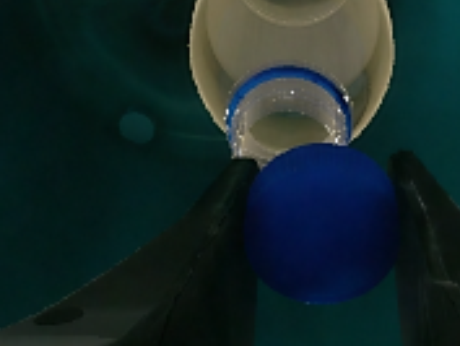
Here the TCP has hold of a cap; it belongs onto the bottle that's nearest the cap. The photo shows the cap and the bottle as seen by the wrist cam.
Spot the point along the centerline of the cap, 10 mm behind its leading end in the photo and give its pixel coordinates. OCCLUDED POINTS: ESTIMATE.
(322, 238)

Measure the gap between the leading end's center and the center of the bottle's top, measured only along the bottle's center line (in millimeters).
23

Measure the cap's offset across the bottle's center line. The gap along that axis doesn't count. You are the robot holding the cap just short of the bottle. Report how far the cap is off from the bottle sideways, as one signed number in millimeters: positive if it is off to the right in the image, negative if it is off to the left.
+7 mm

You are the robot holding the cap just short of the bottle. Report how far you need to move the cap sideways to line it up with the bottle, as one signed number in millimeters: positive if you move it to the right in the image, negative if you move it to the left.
-7 mm

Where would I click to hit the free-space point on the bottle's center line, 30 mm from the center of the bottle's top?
(285, 232)

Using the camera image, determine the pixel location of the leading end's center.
(322, 211)

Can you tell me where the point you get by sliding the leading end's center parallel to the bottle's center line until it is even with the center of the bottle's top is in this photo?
(320, 154)

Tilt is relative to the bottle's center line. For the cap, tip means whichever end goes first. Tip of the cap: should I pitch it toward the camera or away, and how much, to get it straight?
Toward, 4°

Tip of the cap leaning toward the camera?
No

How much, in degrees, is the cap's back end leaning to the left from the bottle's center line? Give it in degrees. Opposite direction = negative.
1

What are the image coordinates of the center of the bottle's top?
(288, 154)

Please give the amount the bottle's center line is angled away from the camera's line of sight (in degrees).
30

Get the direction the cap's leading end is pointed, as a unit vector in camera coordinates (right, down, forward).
[-0.02, -0.57, 0.82]
